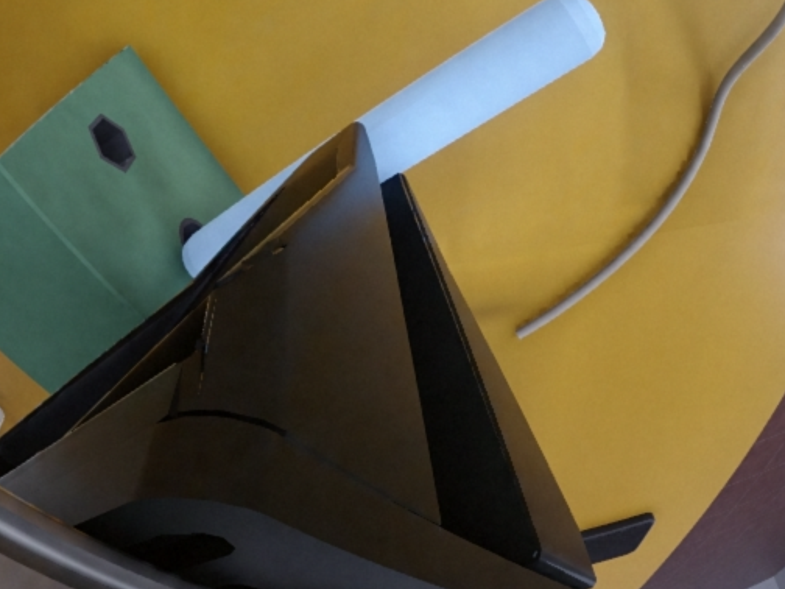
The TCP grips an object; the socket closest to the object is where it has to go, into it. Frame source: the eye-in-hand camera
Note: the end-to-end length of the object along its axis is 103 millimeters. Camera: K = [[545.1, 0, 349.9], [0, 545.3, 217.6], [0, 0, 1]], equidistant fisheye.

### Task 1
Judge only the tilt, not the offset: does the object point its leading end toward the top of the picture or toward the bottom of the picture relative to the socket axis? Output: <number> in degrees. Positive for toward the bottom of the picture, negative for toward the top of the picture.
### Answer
4
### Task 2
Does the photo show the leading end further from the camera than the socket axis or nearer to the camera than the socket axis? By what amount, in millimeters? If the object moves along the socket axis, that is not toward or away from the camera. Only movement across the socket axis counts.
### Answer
Nearer, 8.7 mm
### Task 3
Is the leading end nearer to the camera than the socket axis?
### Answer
Yes
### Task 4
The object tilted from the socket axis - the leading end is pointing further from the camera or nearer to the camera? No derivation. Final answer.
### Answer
Further
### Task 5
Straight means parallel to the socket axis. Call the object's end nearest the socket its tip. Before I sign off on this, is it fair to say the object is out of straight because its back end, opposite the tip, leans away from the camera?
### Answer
No
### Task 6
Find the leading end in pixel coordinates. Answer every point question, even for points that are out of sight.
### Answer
x=199, y=263
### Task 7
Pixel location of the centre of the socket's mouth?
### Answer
x=201, y=247
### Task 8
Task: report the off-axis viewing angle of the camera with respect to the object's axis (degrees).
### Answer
50°
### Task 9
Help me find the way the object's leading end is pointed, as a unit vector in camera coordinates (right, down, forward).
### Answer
[-0.78, 0.47, 0.41]
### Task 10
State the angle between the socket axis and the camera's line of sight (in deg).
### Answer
60°
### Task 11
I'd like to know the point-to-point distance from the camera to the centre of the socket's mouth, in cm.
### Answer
14.3 cm
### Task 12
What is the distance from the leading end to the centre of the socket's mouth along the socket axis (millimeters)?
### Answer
2.4 mm
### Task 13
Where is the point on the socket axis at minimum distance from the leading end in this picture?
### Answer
x=208, y=243
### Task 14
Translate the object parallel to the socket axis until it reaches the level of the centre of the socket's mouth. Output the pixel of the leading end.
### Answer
x=192, y=267
